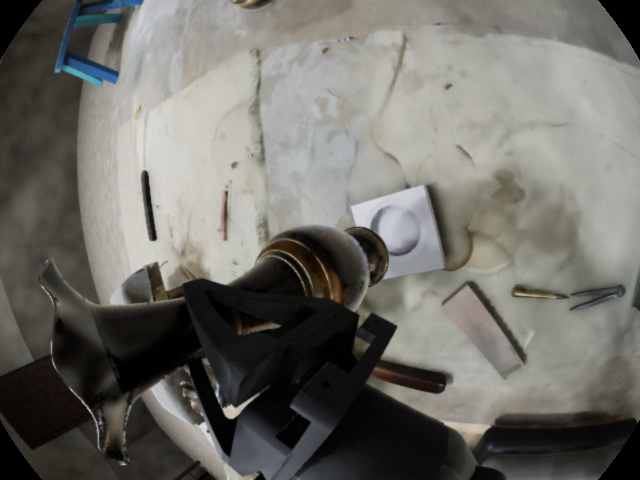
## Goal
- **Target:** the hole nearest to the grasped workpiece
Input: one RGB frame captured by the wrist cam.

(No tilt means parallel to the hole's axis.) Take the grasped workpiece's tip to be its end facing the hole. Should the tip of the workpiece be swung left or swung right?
It should be swung left.
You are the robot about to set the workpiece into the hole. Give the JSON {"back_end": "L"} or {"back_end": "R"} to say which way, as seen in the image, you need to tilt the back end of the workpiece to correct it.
{"back_end": "R"}
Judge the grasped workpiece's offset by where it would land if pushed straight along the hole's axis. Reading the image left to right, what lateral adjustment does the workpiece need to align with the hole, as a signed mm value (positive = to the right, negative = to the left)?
+23.1 mm
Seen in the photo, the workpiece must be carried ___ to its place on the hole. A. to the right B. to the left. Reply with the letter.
A
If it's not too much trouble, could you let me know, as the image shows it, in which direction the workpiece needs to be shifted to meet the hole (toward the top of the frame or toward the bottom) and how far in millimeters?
Toward the top of the frame, 18.6 mm
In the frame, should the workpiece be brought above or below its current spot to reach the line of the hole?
Above
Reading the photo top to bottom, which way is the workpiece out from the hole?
Toward the bottom
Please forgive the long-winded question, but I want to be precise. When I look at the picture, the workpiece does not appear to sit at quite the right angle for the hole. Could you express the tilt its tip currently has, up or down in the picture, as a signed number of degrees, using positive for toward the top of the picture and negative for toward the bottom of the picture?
-5°
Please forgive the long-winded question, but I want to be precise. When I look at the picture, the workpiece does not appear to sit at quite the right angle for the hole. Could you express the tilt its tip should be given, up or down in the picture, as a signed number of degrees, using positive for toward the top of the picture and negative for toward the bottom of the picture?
+5°
